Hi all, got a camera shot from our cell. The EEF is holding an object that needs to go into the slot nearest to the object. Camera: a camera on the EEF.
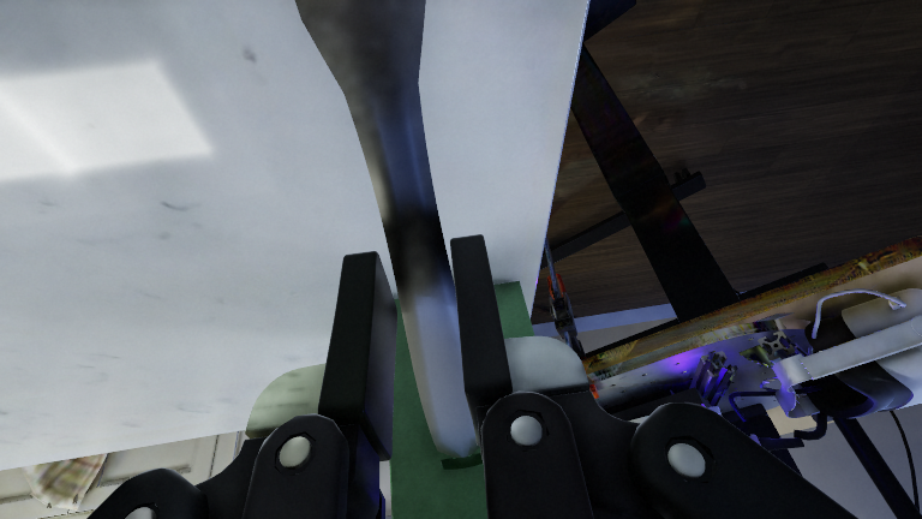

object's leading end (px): [462, 453]
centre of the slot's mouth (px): [464, 461]
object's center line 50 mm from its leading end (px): [441, 357]
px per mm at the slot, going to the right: 2.6
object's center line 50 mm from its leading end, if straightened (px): [456, 408]
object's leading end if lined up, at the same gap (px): [463, 450]
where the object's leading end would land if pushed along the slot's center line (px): [464, 465]
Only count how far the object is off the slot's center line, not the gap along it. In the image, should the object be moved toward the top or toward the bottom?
Top
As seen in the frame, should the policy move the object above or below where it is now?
Above
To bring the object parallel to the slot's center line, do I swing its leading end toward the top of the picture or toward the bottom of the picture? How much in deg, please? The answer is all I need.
up, 16°
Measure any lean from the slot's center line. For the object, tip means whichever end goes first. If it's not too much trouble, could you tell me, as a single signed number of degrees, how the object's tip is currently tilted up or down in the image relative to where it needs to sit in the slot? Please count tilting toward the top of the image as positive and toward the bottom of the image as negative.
-16°
